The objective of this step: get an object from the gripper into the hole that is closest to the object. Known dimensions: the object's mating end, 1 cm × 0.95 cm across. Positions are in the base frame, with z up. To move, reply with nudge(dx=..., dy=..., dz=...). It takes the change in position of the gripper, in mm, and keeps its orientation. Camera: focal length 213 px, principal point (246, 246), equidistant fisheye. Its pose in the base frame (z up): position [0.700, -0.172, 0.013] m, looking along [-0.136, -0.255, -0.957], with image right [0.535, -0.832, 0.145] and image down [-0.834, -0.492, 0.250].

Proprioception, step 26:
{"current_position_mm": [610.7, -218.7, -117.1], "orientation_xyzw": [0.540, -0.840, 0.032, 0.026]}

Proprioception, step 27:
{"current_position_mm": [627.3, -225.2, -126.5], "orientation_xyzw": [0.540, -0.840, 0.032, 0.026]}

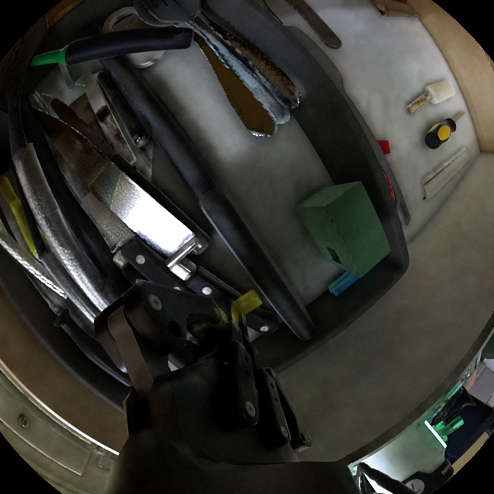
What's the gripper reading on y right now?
-225.2 mm
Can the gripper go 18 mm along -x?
nudge(dx=-18.0, dy=0.0, dz=0.0)
